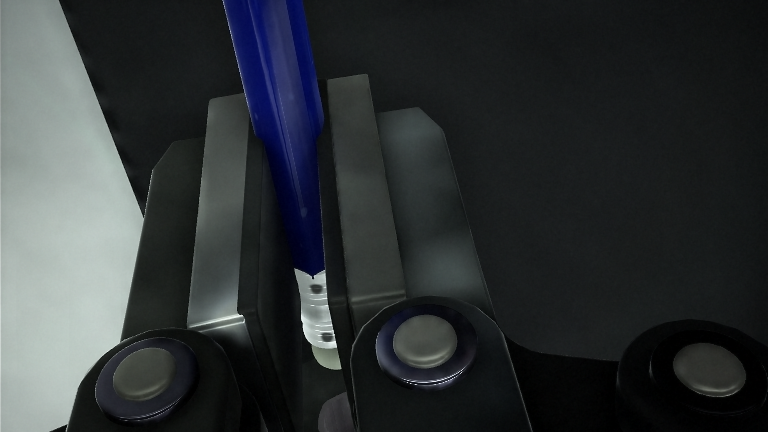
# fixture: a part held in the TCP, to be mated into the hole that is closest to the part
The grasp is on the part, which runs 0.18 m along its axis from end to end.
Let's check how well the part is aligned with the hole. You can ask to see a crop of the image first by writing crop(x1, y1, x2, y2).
crop(110, 32, 510, 432)
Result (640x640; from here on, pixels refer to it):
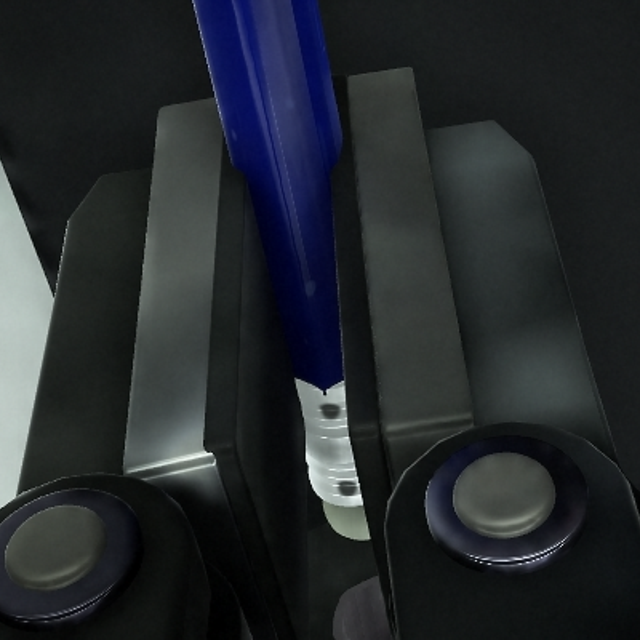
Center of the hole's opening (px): [392, 613]
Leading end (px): [367, 525]
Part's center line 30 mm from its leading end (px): [300, 208]
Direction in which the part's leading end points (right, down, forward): [0.12, 0.80, 0.59]
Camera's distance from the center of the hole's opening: 11.7 cm
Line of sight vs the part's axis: 45.3°
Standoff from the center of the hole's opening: 7 mm
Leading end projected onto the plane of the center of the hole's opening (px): [380, 587]
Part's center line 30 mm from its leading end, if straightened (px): [297, 189]
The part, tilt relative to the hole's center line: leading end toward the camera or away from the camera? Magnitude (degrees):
Away, 4.9°
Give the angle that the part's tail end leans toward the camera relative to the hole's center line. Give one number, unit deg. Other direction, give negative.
4.9
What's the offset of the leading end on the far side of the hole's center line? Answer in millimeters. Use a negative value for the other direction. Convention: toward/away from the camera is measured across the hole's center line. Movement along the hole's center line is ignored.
3
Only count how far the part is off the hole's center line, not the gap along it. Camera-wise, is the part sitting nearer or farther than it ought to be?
farther
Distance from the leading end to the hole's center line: 3 mm
